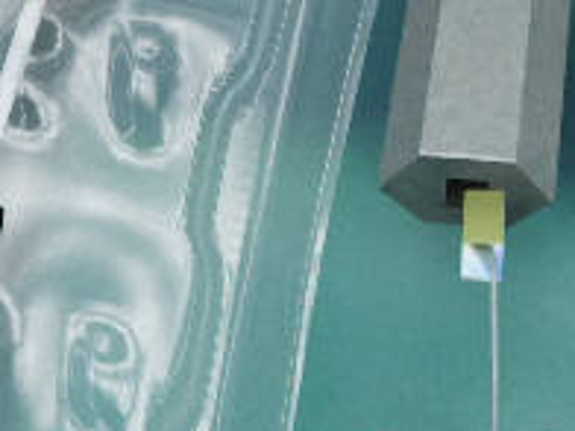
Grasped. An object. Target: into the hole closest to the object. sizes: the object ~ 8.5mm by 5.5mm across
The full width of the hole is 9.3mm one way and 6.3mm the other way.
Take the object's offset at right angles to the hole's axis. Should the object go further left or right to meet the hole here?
left

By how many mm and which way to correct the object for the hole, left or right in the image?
2.8 mm left

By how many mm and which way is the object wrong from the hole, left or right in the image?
2.8 mm right

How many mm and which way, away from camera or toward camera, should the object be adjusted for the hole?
1.4 mm toward the camera.

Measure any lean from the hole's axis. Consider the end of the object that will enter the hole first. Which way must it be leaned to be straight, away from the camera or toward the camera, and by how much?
Toward the camera, 20°

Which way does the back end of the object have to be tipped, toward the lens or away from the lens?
Away from the lens

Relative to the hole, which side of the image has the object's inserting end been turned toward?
Left

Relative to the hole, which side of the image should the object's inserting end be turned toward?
Right

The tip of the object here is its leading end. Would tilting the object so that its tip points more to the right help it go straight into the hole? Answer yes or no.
yes
